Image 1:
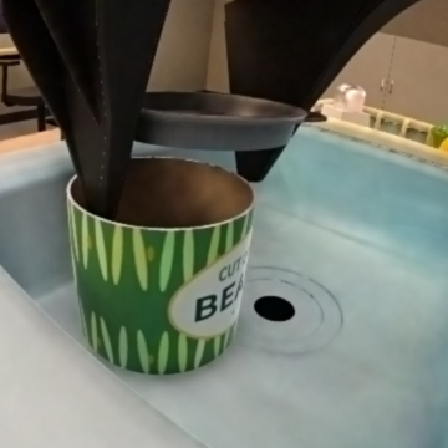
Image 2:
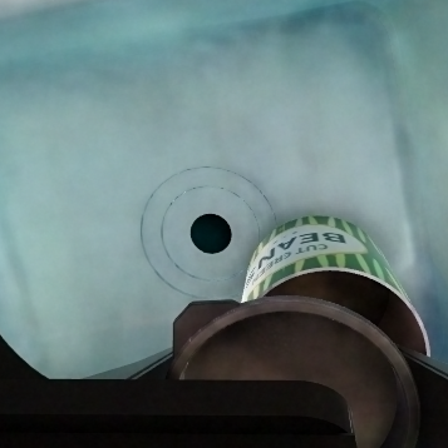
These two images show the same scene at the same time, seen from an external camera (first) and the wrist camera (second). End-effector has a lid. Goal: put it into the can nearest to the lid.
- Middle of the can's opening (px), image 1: (162, 185)
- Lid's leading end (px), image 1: (202, 129)
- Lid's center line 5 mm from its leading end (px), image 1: (203, 114)
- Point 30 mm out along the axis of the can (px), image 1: (167, 93)
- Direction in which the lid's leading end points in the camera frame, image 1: [-0.08, 0.92, 0.39]
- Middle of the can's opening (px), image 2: (330, 360)
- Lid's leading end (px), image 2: (289, 392)
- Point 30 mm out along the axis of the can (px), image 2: (342, 434)
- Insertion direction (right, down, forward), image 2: [0.03, -0.14, 0.99]
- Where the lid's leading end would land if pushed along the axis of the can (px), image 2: (288, 353)
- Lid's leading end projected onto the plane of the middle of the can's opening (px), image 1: (197, 181)
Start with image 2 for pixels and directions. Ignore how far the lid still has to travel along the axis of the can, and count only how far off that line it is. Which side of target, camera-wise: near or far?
Near.
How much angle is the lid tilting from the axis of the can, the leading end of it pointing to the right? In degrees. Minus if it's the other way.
0.8
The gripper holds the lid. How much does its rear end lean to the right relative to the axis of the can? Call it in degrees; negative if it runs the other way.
-0.8
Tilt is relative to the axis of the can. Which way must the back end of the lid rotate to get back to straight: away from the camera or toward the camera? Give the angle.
Toward the camera, 2.9°
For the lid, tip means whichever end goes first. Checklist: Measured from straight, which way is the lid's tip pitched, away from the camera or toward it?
The tip is pitched 2.9° toward the camera.
